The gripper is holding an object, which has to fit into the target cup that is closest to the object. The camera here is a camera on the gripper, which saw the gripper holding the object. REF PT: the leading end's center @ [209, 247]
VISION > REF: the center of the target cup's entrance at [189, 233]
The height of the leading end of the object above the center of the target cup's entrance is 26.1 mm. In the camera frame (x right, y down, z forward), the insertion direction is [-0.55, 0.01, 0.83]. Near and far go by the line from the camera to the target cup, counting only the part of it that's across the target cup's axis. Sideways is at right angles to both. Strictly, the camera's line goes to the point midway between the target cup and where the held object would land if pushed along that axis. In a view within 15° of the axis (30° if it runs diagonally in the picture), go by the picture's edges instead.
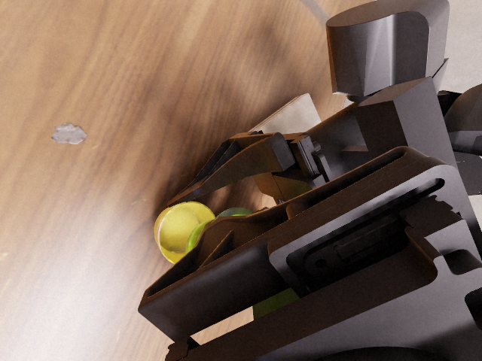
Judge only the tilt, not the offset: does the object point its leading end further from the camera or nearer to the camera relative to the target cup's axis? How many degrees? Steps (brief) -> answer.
Leading end at [209, 247]
10 mm back along its center line: [216, 248]
If it were straight, that would be at [215, 250]
The difference has a component of 0.8 px further from the camera
At about 1.22 px/mm, that's 0.8 / 1.22 = 0.7 mm
Its back end leans asin(0.7 / 10) = 4° that way, so its leading end points nearer to the camera
Answer: 4° nearer

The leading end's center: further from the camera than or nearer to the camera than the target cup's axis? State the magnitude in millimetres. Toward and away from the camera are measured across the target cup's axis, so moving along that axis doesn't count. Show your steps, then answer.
Leading end at [209, 247], target cup at [189, 233]
Gap along the axis ≈ 26.1 mm
Pushed straight in, it lands at [194, 241]
Its miss has a component of 7.2 px further from the camera
Scale that way ≈ 1.12 px/mm
Offset = 7.2 / 1.12 = 6.4 mm
Answer: 6.4 mm further

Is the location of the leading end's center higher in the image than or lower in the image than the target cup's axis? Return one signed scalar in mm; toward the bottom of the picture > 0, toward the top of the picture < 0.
4.3

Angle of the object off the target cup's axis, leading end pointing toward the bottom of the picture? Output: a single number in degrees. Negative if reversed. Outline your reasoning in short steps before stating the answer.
Leading end at [209, 247]
10 mm back along its center line: [216, 248]
If it were straight, that would be at [215, 250]
The difference has a component of 2.2 px toward the top of the picture
At about 1.47 px/mm, that's 2.2 / 1.47 = 1.5 mm
Its back end leans asin(1.5 / 10) = 9° that way, so its leading end points toward the bottom of the picture
Answer: 9
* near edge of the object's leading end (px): [187, 238]
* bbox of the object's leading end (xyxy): [185, 220, 229, 275]
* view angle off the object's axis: 34°
